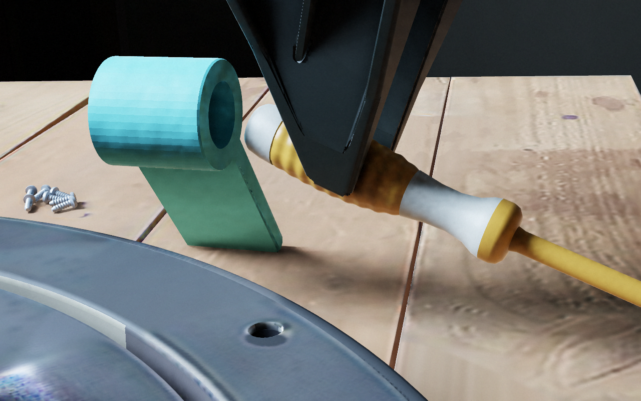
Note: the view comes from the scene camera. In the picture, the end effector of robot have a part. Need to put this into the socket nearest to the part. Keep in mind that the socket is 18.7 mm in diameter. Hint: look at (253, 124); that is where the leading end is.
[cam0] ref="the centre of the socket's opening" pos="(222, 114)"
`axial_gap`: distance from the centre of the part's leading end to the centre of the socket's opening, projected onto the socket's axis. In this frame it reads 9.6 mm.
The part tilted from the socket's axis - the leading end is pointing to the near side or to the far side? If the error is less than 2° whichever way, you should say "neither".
far side
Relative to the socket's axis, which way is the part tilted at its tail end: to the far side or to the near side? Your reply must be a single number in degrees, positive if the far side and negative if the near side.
-3
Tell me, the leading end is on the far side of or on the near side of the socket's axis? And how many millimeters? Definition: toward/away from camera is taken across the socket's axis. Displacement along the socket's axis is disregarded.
near side, 1 mm
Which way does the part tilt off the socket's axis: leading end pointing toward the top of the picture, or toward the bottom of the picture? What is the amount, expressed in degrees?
up, 20°
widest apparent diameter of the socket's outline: 68 px
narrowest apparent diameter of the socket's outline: 27 px
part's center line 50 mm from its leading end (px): (417, 196)
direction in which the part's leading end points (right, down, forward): [-0.87, -0.39, 0.31]
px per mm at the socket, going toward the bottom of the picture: 3.6
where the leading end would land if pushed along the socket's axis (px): (221, 123)
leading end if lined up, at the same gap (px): (254, 116)
